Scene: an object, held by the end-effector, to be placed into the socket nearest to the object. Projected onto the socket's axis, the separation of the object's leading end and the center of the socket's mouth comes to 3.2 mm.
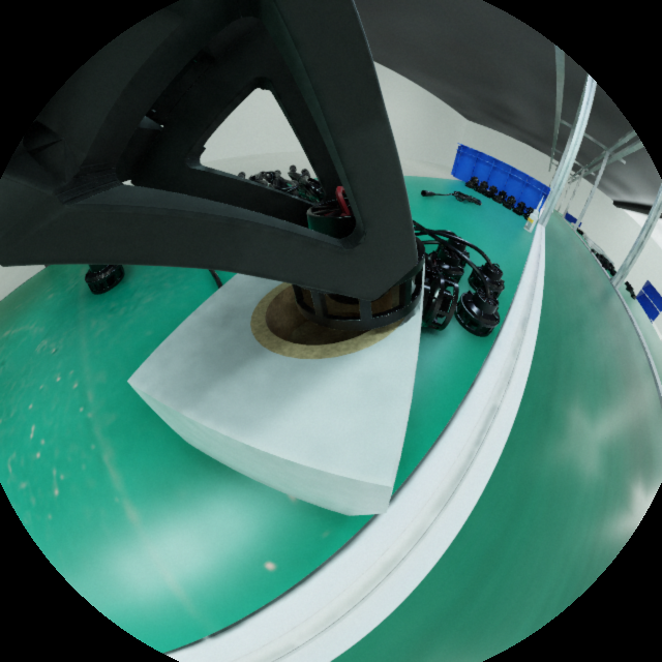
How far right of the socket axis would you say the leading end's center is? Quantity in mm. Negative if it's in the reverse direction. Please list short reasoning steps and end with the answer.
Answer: Leading end at [358, 288], socket at [327, 301]
Gap along the axis ≈ 3.2 mm
Pushed straight in, it lands at [359, 297]
Its miss has a component of 32.0 px right
Scale that way ≈ 3.2 px/mm
Offset = 32.0 / 3.2 = 10.0 mm
Final answer: 10.0

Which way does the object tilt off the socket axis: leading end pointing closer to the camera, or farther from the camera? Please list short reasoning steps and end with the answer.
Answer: Leading end at [358, 288]
20 mm back along its center line: [351, 226]
If it were straight, that would be at [350, 225]
The difference has a component of 1.1 px closer to the camera
At about 1.01 px/mm, that's 1.1 / 1.01 = 1.1 mm
Its rear end leans asin(1.1 / 20) = 3° that way, so its leading end points farther from the camera
Final answer: farther

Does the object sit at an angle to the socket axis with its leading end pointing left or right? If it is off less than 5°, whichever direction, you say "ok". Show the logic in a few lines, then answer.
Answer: Leading end at [358, 288]
20 mm back along its center line: [351, 226]
If it were straight, that would be at [350, 225]
The difference has a component of 0.3 px right
At about 3.75 px/mm, that's 0.3 / 3.75 = 0.1 mm
Its rear end leans asin(0.1 / 20) = 0° that way
Final answer: ok
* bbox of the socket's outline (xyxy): [265, 272, 392, 345]
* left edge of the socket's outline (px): [266, 311]
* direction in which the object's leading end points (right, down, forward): [0.15, 0.74, 0.66]
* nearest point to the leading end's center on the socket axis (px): [325, 292]
